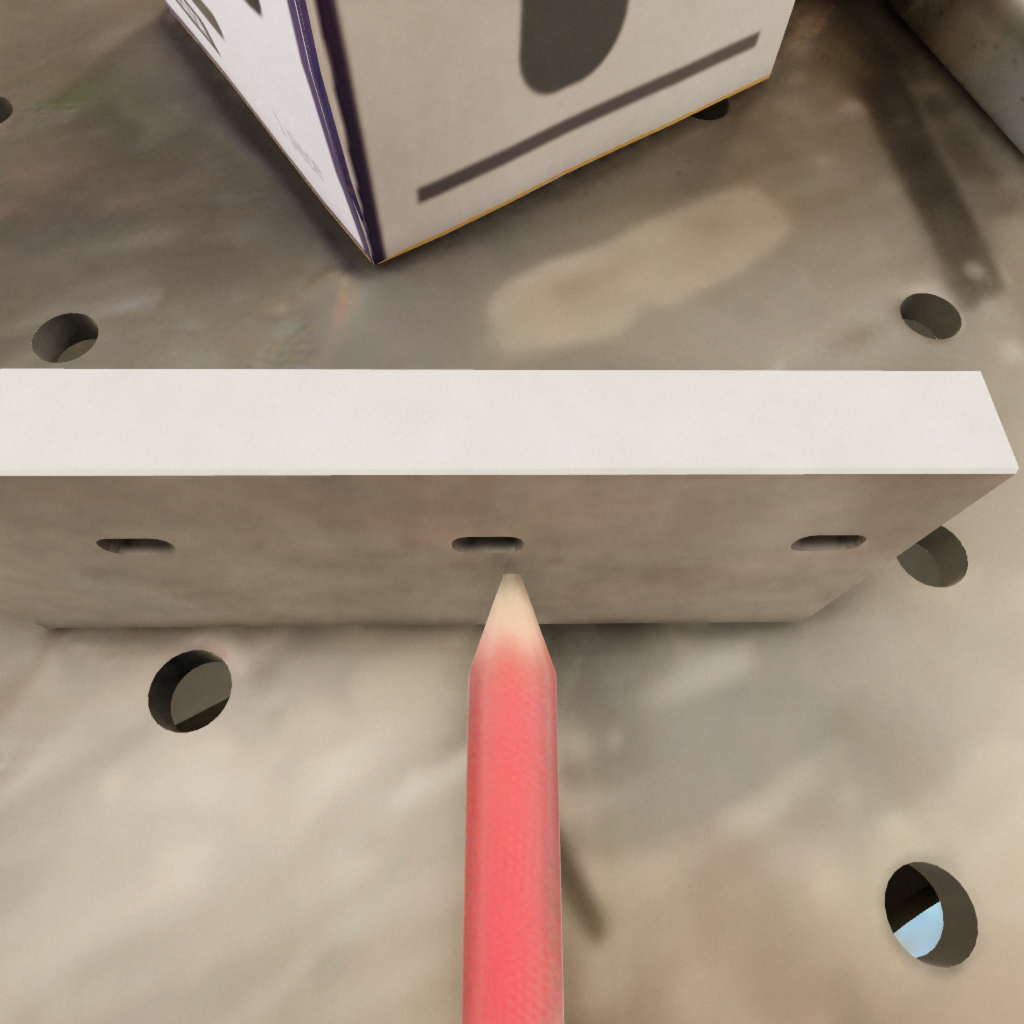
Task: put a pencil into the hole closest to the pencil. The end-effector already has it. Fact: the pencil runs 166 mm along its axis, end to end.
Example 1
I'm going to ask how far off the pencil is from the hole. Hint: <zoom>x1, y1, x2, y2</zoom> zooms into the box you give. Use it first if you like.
<zoom>300, 430, 680, 810</zoom>
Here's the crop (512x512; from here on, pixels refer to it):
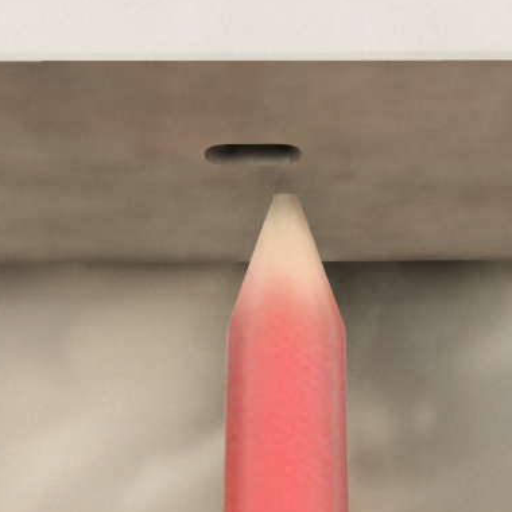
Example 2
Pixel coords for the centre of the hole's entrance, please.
x=253, y=155
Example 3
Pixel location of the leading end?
x=285, y=195
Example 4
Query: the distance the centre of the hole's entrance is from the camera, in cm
10.0 cm
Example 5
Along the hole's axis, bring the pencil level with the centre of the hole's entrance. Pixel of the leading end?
x=285, y=170
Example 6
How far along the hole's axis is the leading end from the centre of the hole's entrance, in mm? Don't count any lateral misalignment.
3 mm
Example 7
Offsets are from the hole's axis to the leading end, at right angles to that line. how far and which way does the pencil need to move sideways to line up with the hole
4 mm left
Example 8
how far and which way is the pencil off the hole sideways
4 mm right
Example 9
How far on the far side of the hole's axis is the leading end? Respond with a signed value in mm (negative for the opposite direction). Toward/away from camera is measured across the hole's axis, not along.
5
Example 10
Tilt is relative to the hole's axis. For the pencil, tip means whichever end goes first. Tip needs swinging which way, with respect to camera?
Away from the camera.
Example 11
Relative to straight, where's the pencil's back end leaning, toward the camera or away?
It's leaning away from the camera.
